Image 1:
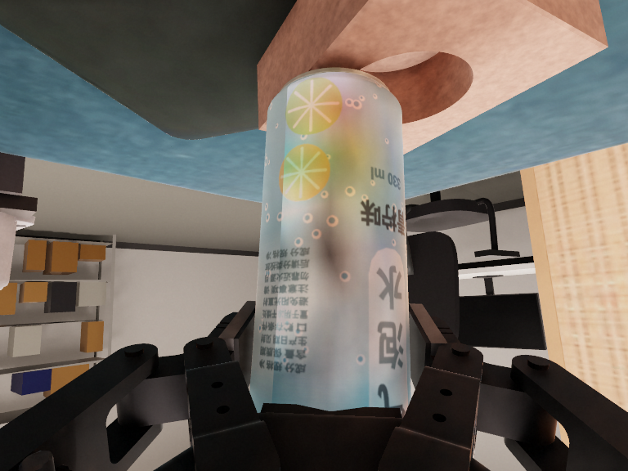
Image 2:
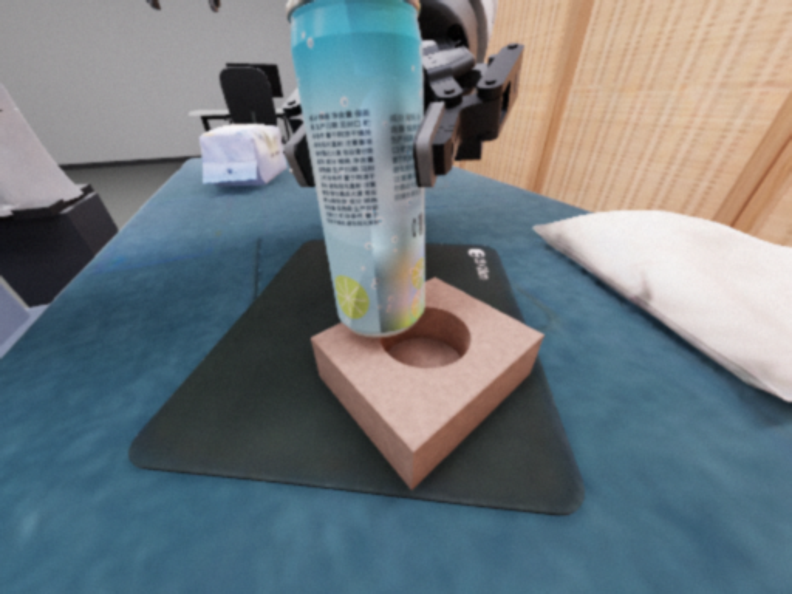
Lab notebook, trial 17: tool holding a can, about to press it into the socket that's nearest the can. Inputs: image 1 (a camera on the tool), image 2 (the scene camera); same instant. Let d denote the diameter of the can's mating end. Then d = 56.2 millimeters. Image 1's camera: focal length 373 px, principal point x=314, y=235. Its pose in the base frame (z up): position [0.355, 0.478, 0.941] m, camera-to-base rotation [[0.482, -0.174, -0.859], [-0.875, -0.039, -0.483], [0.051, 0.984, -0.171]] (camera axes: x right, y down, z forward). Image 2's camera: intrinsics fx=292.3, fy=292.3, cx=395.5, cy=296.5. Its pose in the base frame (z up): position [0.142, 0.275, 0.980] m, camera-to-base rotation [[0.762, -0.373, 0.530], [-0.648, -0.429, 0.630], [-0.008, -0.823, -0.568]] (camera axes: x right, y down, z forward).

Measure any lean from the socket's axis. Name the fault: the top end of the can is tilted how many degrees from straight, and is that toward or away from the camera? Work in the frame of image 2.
5 degrees away from the camera
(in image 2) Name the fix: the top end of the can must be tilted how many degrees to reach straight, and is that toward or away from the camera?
5 degrees toward the camera
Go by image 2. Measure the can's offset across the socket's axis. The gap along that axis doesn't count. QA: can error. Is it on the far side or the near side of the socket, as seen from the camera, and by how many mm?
Far side, 12 mm
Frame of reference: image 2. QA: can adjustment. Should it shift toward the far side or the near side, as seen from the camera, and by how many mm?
Near side, 12 mm
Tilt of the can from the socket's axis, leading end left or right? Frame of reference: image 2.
Right
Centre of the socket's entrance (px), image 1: x=401, y=94
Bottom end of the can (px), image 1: x=334, y=104
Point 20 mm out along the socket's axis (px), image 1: x=406, y=138
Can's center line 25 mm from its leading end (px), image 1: x=332, y=159
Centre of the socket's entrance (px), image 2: x=424, y=333
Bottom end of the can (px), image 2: x=382, y=315
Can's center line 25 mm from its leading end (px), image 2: x=379, y=281
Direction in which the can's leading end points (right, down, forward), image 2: [0.06, 0.87, 0.49]
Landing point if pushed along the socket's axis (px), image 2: x=382, y=320
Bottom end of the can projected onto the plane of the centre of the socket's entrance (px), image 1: x=333, y=94
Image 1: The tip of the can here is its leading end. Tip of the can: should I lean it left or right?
Left.
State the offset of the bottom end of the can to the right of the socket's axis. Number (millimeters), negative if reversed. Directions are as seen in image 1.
-29
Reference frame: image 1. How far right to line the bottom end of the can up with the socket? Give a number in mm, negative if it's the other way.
29
